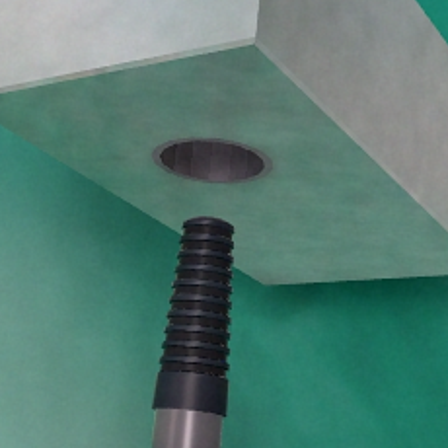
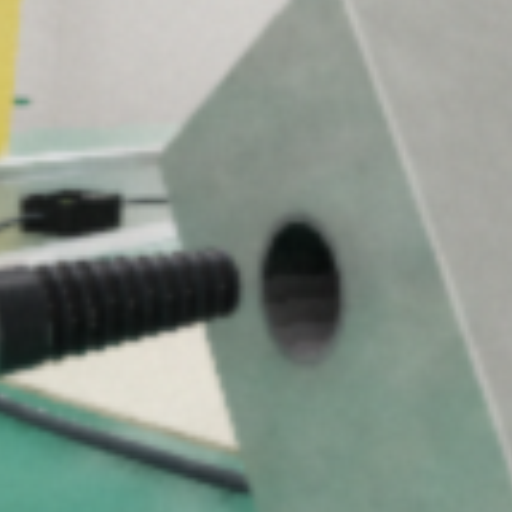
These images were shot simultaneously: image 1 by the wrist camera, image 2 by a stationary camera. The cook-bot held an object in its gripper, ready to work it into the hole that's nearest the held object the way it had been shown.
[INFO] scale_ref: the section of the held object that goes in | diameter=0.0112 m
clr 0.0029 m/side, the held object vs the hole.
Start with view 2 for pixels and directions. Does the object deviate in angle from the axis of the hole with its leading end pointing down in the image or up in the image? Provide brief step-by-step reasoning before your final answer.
Leading end at [228, 281]
20 mm back along its center line: [75, 308]
If it were straight, that would be at [74, 294]
The difference has a component of 14.0 px down in the image
At about 8.94 px/mm, that's 14.0 / 8.94 = 1.6 mm
Its back end leans asin(1.6 / 20) = 5° that way, so its leading end points up in the image
=> Up
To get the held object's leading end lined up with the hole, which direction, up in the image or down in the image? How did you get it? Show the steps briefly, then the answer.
Leading end at [228, 281], hole at [299, 289]
Gap along the axis ≈ 10.9 mm
Pushed straight in, it lands at [302, 274]
Its miss has a component of 14.6 px up in the image
Scale that way ≈ 7.9 px/mm
Offset = 14.6 / 7.9 = 1.8 mm
=> Down
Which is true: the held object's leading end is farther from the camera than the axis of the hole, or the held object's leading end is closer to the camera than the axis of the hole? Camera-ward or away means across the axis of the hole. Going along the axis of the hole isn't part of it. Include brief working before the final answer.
View 2: leading end at [228, 281], hole at [299, 289]
View 1: leading end at [209, 221], hole at [212, 161]
Let g be the gap along the axis, d the offset away from view 2's camera, and s the offset downward in view 2
s ≈ -1.8 mm
In view 2 it looks 8.5 mm out along the axis: 0.82 g + 0.57 d = 8.5
In view 1 it looks 0.5 mm across the axis (right is positive): -0.98 d + 0.2 s = 0.5
Solving: g = 11.0 mm, d = -0.9 mm
=> Closer
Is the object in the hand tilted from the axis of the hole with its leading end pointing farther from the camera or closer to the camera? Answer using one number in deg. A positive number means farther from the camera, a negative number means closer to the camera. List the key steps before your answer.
Leading end at [228, 281]
20 mm back along its center line: [75, 308]
If it were straight, that would be at [74, 294]
The difference has a component of 0.8 px farther from the camera
At about 3.48 px/mm, that's 0.8 / 3.48 = 0.2 mm
Its back end leans asin(0.2 / 20) = 1° that way, so its leading end points closer to the camera
=> -1
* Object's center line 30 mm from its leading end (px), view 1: [189, 406]
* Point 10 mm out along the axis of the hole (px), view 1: [205, 219]
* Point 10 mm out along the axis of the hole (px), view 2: [232, 295]
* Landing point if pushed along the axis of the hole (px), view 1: [215, 157]
